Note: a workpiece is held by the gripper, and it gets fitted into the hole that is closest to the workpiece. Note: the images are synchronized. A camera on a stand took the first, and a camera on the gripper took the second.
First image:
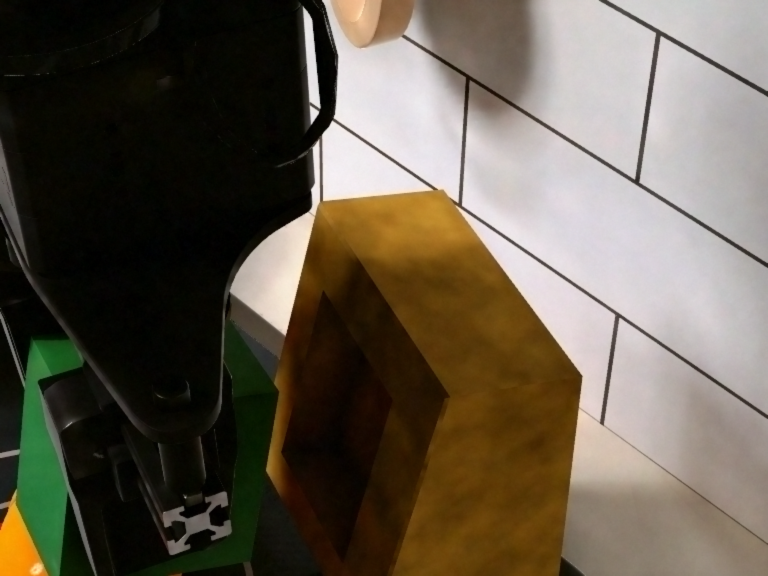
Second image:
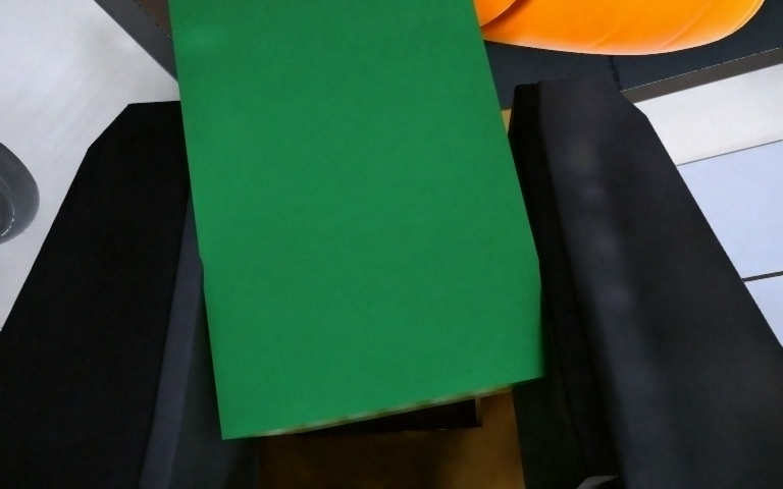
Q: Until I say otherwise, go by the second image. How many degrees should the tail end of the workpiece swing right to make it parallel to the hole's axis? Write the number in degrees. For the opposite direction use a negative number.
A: -1
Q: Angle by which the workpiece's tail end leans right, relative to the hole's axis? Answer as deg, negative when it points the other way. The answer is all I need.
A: 1
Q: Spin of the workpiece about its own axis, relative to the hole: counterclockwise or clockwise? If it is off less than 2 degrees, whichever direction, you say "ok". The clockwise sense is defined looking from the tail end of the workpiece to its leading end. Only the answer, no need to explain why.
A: counterclockwise
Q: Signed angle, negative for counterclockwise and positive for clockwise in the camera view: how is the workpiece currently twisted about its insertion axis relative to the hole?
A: -8°
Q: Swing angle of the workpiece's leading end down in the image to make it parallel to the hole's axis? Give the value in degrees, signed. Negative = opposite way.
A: 0
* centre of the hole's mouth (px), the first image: (333, 428)
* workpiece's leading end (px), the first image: (237, 436)
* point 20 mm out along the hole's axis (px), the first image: (234, 444)
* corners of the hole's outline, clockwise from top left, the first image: (323, 289), (392, 399), (343, 564), (281, 452)
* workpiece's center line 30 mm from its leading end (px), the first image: (79, 458)
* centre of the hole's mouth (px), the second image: (374, 294)
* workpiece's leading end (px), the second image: (377, 267)
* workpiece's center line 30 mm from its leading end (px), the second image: (357, 195)
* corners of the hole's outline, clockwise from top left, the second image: (277, 175), (460, 162), (482, 427), (280, 438)
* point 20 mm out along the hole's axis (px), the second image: (362, 266)
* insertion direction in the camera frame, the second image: [0.05, 0.25, 0.97]
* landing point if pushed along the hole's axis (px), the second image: (385, 293)
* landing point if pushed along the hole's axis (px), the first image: (329, 421)
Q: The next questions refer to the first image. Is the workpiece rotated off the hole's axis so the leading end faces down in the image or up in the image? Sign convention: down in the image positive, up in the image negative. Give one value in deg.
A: 1
